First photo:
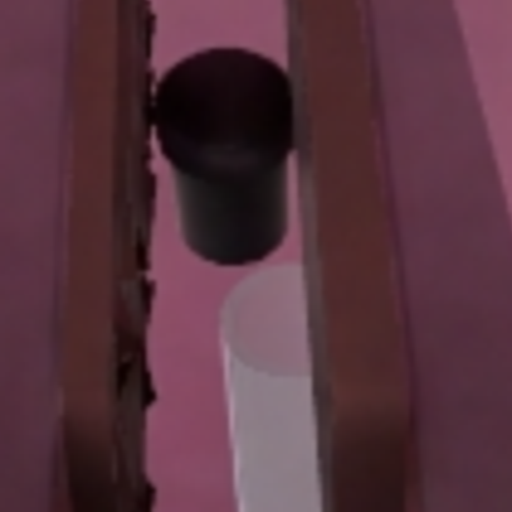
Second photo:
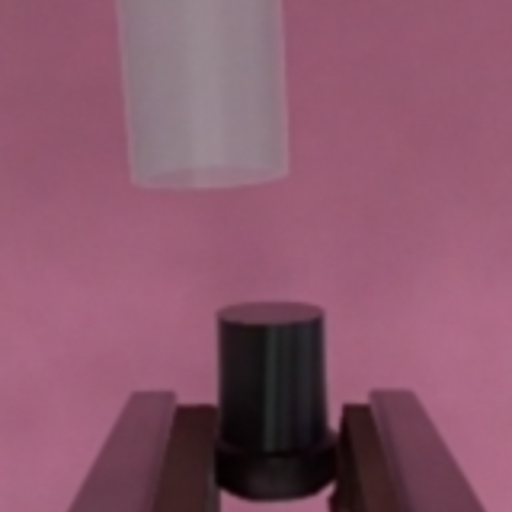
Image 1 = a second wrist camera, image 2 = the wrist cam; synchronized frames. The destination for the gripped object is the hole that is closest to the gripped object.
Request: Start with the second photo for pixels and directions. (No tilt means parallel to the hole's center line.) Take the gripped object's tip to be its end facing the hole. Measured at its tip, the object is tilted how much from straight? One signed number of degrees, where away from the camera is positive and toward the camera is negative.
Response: +4°

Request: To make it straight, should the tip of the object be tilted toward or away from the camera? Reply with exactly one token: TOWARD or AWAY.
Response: TOWARD

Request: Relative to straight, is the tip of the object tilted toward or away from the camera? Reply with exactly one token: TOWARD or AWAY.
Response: AWAY

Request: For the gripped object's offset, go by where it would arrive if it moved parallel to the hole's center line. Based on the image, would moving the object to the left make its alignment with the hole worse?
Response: No

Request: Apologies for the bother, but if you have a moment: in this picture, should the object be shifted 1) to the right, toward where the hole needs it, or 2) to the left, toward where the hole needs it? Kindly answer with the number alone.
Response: 2

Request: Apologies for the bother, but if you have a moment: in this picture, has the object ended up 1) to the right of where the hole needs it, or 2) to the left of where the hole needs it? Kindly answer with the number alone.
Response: 1
